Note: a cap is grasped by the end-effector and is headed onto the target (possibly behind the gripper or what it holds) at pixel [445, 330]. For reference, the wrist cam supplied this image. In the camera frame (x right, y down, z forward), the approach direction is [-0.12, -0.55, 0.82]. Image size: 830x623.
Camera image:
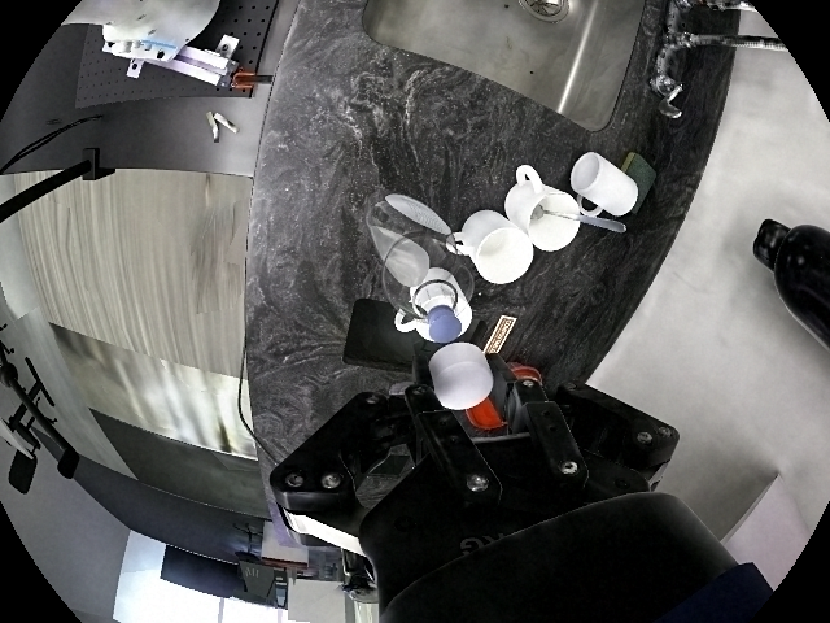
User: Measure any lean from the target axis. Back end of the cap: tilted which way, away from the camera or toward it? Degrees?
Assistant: Toward the camera, 7.1°

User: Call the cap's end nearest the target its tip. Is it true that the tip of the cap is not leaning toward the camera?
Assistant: Yes

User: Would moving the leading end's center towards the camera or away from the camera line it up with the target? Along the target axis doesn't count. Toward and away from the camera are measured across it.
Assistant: Towards

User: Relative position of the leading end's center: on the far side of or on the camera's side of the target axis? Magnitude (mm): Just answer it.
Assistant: Far side, 4.0 mm

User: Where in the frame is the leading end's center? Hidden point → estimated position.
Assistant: [457, 366]

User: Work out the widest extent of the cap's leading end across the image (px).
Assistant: 59 px

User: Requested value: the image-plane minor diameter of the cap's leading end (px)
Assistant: 46 px

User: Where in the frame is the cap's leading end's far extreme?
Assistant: [463, 387]

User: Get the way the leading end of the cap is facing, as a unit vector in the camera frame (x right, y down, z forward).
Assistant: [-0.08, -0.46, 0.89]

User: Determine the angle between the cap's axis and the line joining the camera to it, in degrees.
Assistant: 39.2°

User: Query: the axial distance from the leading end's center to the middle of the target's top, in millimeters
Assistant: 28.0 mm

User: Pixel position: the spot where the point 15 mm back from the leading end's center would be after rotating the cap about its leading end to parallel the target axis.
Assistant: [463, 387]

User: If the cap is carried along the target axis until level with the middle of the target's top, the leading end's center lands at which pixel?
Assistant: [447, 335]
